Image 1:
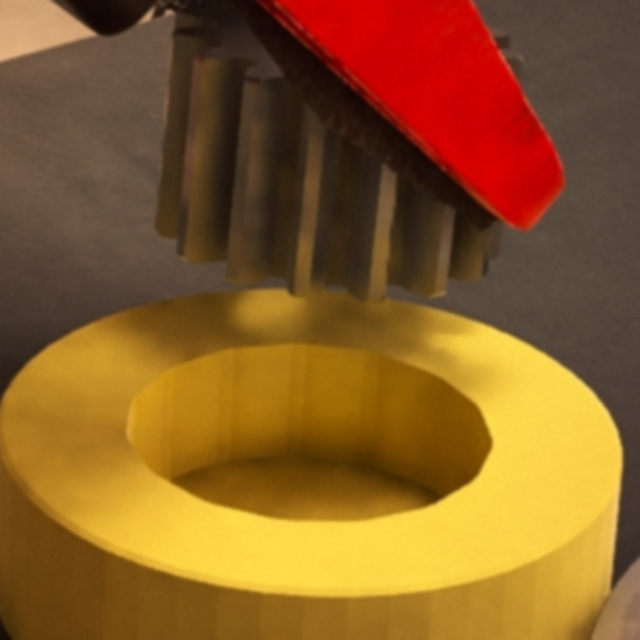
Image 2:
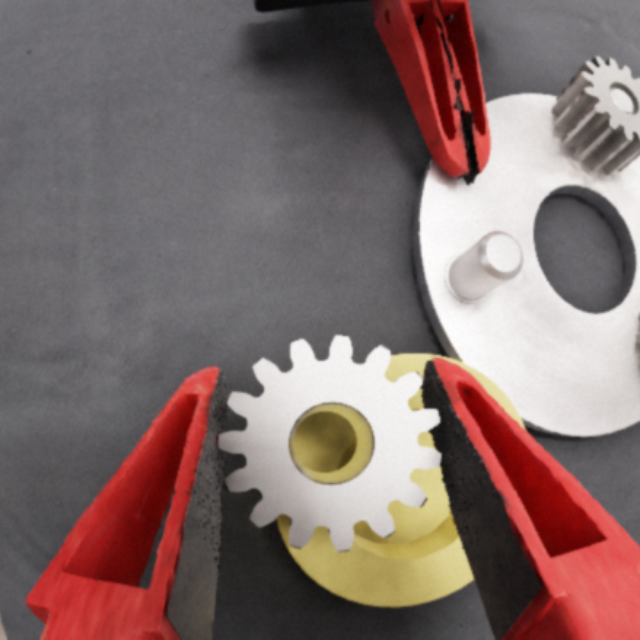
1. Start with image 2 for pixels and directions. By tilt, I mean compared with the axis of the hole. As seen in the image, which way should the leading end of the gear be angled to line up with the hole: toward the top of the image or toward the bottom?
top
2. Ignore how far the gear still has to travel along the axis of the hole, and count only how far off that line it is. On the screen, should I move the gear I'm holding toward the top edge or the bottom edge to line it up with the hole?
bottom
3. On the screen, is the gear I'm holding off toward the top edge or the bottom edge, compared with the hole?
top
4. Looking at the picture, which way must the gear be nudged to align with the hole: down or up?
Down
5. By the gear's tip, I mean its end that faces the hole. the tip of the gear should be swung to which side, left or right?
left
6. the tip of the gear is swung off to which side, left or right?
right
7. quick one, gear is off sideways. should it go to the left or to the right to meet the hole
to the right
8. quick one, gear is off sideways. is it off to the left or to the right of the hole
to the left
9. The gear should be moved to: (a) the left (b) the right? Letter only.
b
